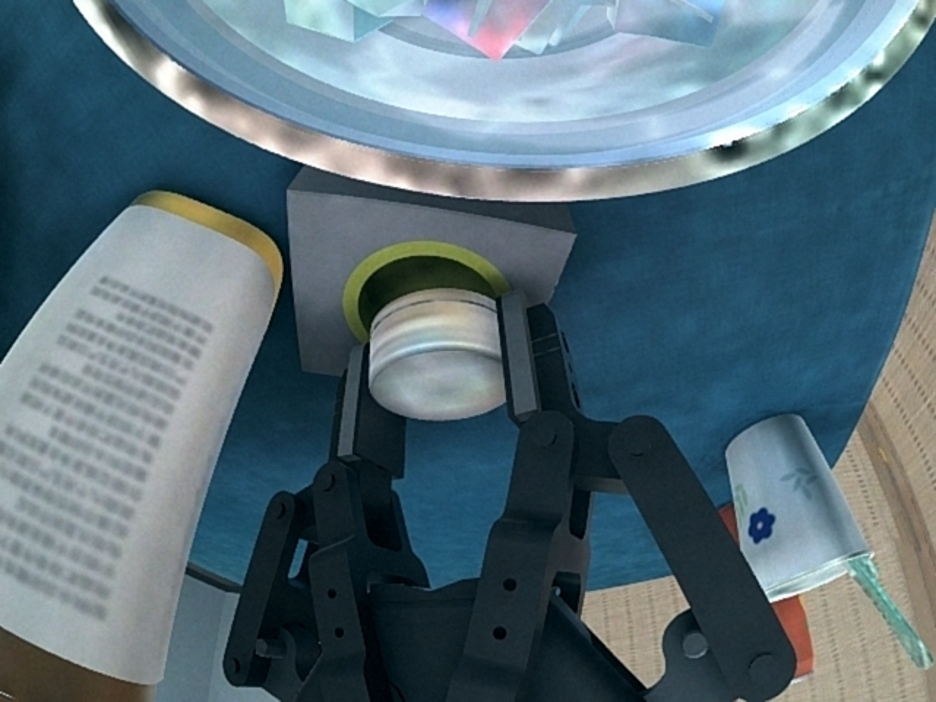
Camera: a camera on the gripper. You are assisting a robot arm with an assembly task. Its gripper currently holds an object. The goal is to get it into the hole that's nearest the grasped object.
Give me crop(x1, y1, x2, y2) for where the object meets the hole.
crop(290, 200, 620, 530)
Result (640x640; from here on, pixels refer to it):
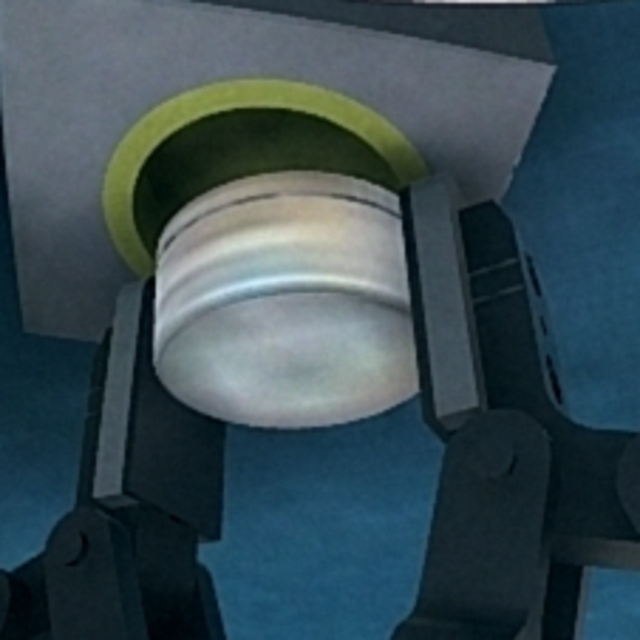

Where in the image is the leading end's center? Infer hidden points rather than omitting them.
[294, 259]

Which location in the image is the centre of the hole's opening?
[268, 220]

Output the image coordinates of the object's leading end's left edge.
[157, 259]

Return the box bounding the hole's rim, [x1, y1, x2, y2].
[131, 107, 407, 312]

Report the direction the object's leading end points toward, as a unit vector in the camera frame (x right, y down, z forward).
[-0.07, -0.84, 0.53]

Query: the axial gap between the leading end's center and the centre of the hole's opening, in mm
4.6 mm

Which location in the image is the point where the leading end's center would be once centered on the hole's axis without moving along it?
[266, 242]

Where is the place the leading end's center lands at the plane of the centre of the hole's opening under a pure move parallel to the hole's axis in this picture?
[295, 238]

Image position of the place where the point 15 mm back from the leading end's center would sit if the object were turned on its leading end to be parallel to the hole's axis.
[288, 337]

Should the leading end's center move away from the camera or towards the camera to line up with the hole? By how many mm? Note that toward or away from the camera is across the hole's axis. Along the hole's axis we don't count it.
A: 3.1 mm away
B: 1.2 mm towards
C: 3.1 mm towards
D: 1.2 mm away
C

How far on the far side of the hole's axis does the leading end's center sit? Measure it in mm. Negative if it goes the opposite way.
3.1

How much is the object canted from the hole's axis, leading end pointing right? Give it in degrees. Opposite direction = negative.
-6

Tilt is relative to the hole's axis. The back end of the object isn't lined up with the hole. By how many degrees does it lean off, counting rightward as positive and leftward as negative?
+6°

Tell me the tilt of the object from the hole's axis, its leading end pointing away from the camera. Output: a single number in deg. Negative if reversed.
-10
